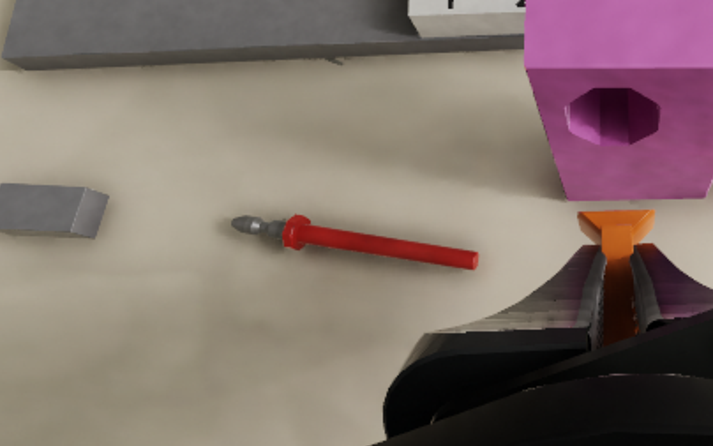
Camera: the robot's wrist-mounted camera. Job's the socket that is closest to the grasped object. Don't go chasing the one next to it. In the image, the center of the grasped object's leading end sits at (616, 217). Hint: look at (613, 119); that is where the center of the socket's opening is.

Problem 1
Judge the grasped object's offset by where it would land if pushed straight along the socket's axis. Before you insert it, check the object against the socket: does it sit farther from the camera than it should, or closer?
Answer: Farther

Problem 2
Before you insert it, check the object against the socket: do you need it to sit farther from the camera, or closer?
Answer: Closer

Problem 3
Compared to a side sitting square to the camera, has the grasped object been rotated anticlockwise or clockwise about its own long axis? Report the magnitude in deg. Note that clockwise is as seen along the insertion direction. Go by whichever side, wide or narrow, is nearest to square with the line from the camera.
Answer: 0°
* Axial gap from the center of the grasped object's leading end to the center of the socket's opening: 22.8 mm
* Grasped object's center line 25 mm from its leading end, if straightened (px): (618, 317)
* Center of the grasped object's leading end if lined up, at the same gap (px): (615, 207)
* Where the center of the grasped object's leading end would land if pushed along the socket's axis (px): (614, 134)
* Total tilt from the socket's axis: 3°
